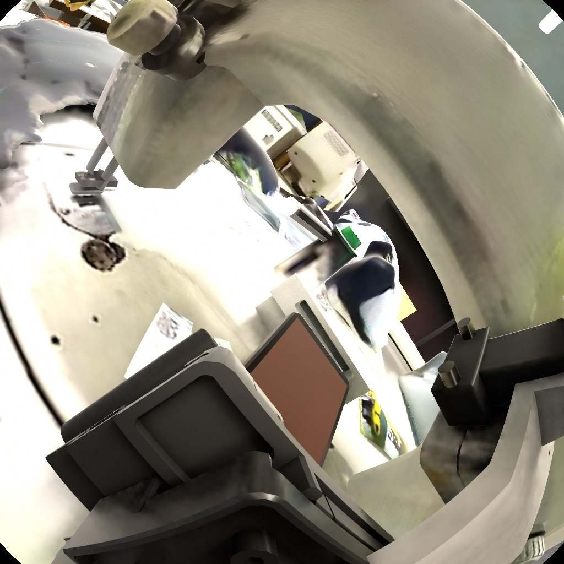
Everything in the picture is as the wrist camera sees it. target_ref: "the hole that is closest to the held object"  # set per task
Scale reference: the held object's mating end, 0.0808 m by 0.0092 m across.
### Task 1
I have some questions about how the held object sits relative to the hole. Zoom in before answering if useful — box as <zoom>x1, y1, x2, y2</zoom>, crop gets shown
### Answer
<zoom>170, 270, 370, 470</zoom>
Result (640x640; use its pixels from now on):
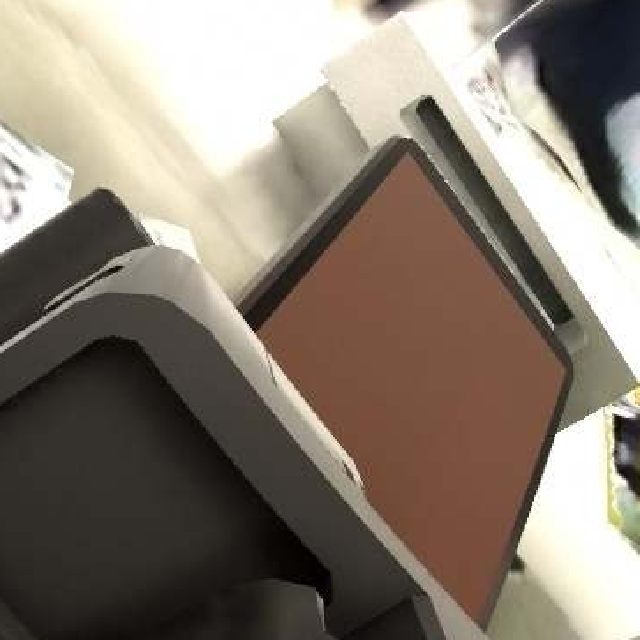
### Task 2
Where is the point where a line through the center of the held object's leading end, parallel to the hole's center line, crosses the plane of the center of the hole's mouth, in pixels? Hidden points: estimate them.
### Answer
(488, 245)
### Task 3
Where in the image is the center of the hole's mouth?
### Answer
(495, 229)
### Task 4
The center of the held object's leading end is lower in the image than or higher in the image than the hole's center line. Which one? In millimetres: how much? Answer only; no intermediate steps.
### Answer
4.4 mm lower
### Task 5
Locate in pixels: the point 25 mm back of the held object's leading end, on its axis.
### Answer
(455, 313)
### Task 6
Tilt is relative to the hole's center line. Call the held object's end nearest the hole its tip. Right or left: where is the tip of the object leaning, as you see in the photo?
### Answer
right
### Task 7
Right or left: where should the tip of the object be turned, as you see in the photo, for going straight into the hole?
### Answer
left
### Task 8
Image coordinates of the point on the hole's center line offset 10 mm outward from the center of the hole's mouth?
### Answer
(493, 237)
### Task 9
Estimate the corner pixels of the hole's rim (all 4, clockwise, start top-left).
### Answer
(395, 112), (428, 90), (591, 342), (557, 362)
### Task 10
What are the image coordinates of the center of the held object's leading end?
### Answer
(485, 256)
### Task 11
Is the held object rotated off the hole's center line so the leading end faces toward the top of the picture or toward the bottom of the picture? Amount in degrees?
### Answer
19° up
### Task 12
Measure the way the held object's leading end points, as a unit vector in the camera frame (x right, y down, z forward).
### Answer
[0.39, -0.31, 0.87]
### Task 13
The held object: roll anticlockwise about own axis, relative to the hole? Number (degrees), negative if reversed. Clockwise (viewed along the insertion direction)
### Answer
-1
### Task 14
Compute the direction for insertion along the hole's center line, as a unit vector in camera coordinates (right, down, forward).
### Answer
[0.21, 0.03, 0.98]
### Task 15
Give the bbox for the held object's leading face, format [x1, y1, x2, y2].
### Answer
[388, 133, 574, 366]
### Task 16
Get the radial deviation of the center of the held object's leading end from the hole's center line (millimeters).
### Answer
4.7
